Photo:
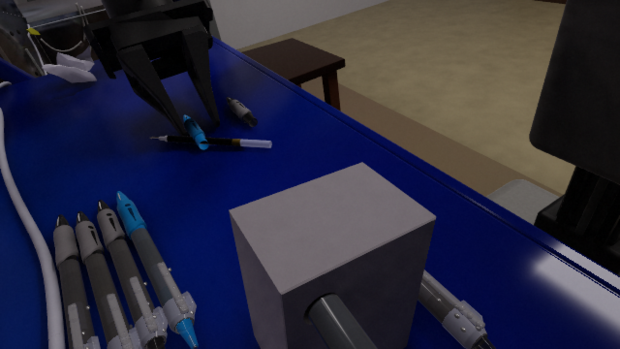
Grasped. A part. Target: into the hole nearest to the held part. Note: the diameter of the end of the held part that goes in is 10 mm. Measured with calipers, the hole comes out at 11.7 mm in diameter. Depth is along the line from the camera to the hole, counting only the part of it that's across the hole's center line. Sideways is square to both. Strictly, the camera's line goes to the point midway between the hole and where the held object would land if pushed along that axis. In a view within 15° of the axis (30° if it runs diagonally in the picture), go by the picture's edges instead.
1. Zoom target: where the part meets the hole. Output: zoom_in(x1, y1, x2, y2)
zoom_in(250, 229, 370, 349)
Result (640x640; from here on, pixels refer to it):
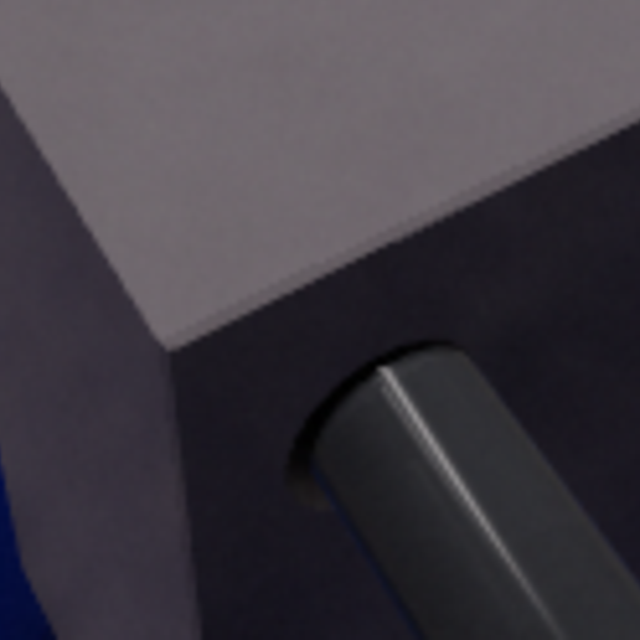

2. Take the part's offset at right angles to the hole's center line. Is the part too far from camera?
No

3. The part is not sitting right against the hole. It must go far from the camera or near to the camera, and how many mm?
Far from the camera, by 2 mm.

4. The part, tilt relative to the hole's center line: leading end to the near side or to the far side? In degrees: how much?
1° to the near side

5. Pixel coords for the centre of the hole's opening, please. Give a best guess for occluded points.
[382, 425]

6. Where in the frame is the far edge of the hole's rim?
[415, 470]

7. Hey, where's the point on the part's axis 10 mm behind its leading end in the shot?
[505, 580]

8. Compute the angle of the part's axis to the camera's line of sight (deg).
62

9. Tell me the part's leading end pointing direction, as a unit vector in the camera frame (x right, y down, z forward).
[-0.50, -0.49, 0.71]

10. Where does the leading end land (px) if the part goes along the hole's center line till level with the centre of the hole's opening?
[378, 397]
